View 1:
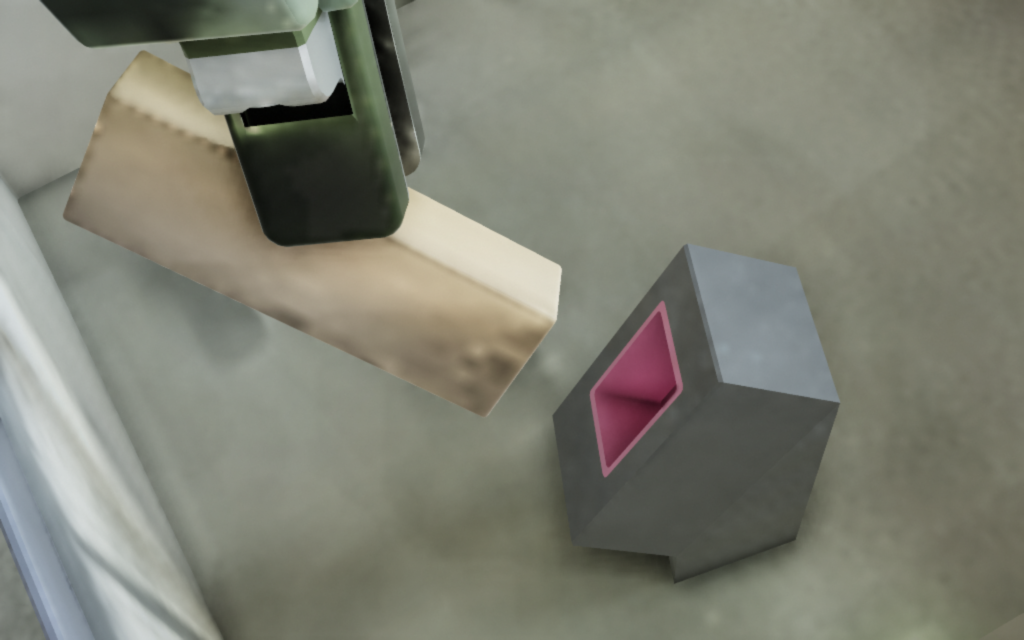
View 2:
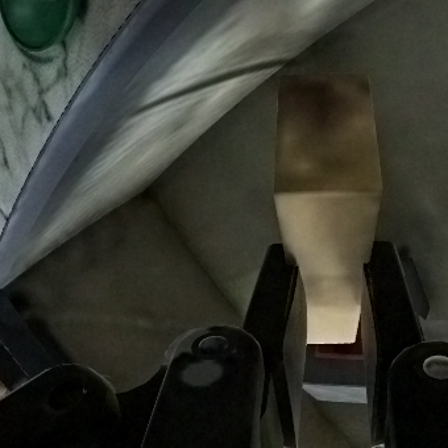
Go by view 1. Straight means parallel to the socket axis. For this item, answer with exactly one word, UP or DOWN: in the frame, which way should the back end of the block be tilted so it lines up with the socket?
DOWN
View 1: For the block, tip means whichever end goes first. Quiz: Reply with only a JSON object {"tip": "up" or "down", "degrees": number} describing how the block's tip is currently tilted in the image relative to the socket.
{"tip": "down", "degrees": 15}
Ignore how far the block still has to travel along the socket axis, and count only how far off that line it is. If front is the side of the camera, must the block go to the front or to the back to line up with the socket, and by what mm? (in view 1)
To the back, 3.5 mm.
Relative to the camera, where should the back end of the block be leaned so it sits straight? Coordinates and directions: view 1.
Toward the camera
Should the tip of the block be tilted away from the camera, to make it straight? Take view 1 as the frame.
Yes
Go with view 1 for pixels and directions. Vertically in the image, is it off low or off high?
High
